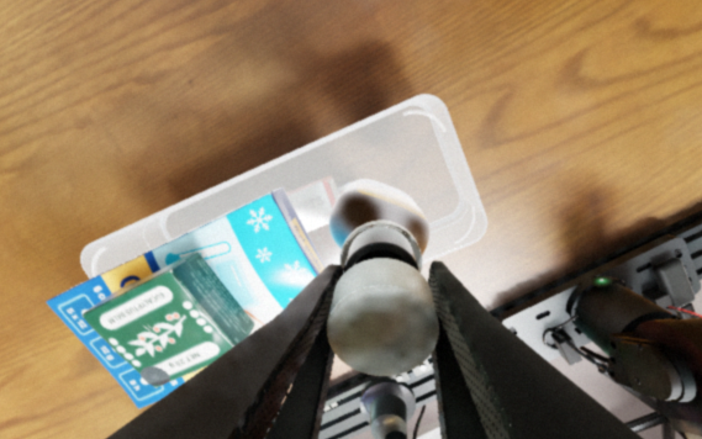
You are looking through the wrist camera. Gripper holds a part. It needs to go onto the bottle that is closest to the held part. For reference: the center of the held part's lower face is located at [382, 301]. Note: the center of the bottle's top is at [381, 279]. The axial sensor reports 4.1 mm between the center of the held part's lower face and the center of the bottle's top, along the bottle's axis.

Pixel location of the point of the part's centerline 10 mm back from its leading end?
[382, 324]

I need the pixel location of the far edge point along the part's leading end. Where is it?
[384, 341]

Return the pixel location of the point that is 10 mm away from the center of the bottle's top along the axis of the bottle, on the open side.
[381, 295]

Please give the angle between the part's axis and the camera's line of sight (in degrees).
37.0°

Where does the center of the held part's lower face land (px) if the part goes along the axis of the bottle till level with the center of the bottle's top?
[382, 294]

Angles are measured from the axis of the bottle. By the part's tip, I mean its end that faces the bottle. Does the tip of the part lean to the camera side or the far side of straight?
It leans to the camera side, by 6.4°.

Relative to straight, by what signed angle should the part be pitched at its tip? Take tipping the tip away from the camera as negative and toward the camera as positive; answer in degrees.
-6.4°

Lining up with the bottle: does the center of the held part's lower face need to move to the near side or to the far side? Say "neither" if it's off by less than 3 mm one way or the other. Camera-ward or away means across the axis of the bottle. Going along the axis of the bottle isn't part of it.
near side

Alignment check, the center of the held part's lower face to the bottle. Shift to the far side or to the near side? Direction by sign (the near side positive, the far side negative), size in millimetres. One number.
+5.5

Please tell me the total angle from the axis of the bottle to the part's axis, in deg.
6.6°
